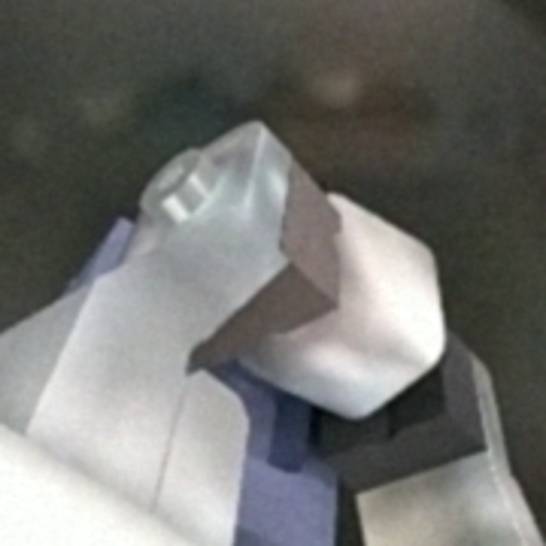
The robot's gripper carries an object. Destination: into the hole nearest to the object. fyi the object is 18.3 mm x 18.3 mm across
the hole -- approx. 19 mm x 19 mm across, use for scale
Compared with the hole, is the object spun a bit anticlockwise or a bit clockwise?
anticlockwise
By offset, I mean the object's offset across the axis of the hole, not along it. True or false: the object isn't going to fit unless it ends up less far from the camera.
False
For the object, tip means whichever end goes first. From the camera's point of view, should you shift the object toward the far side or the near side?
The far side
